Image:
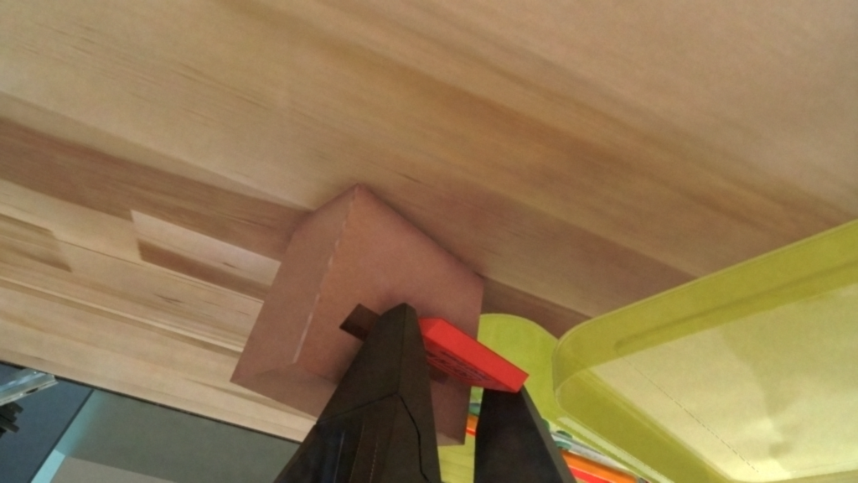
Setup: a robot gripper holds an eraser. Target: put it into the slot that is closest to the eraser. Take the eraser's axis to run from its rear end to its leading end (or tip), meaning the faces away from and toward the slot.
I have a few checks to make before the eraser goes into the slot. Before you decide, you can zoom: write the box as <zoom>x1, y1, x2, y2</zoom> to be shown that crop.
<zoom>240, 193, 530, 483</zoom>
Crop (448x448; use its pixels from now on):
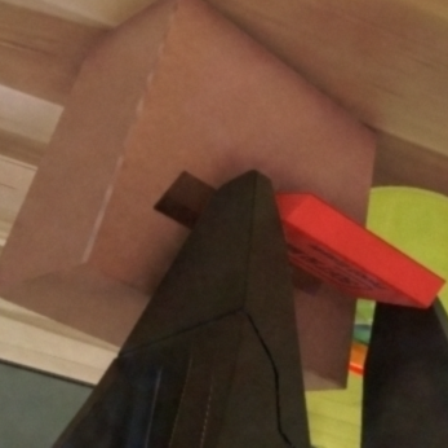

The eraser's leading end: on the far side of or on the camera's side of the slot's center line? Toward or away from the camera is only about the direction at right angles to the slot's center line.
far side

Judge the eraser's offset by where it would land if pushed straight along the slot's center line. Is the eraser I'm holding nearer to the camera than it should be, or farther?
It's farther than it should be.

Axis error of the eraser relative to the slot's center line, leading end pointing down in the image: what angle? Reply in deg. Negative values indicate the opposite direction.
-11

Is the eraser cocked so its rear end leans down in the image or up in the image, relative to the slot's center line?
down

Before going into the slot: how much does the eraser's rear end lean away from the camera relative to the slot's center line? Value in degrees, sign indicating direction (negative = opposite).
-8

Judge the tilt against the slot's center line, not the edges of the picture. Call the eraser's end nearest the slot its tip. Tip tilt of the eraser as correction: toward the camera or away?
As correction, the tip should be tilted 8° toward the camera.

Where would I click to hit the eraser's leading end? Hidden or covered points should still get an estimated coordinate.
(301, 248)

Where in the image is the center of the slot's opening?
(252, 237)

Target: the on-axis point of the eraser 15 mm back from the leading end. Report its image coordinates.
(353, 252)

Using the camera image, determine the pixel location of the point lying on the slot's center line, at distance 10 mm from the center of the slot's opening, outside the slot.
(288, 227)

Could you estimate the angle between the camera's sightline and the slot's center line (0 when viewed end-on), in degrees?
44

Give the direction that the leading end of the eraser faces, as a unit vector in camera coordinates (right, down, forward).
[-0.65, 0.13, 0.75]

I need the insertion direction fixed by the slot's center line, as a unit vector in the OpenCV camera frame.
[-0.71, 0.31, 0.63]

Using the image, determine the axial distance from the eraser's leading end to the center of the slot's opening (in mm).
2

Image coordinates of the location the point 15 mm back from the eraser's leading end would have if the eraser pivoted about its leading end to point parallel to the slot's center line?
(357, 235)

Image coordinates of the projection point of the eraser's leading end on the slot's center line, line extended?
(260, 234)

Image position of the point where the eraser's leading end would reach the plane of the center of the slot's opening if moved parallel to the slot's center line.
(292, 250)
